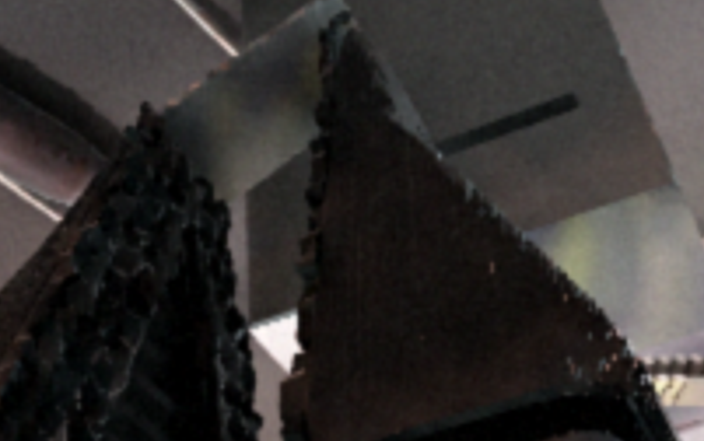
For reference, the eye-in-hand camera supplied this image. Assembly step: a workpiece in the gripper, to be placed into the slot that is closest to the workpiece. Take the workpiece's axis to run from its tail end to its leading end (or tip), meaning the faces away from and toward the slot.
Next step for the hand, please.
Roll the workpiece 22° clockwise, as seen from its tail end. Move the workpiece 21.9 mm right and 2.5 mm to the far side. Then slide it straight in.
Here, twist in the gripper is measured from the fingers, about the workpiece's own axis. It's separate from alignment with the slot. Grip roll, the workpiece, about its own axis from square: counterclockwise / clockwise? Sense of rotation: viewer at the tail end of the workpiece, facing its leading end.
Counterclockwise
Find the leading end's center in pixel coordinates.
[304, 147]
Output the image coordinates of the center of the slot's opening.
[476, 136]
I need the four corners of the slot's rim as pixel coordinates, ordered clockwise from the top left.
[378, 164], [575, 90], [581, 106], [381, 180]
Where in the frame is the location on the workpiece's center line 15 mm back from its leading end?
[255, 78]
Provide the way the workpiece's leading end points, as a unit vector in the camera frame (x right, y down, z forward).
[0.47, 0.64, 0.61]
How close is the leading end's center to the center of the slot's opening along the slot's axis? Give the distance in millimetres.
19.1 mm
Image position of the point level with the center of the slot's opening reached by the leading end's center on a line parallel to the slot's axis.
[360, 223]
